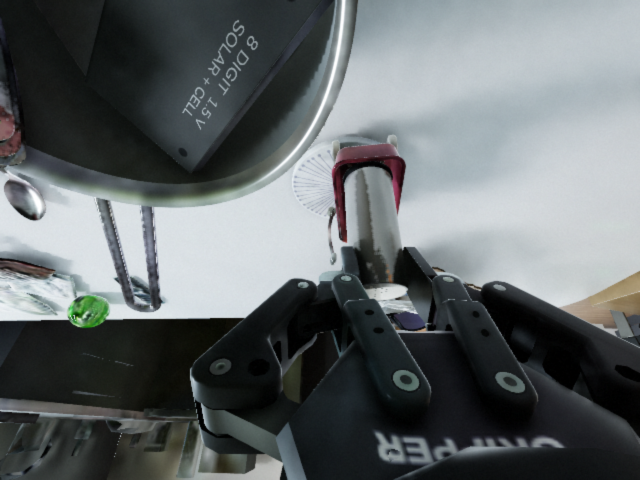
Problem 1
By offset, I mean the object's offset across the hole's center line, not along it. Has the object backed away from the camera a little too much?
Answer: No

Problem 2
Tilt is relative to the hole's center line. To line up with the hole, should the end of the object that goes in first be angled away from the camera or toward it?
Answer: away
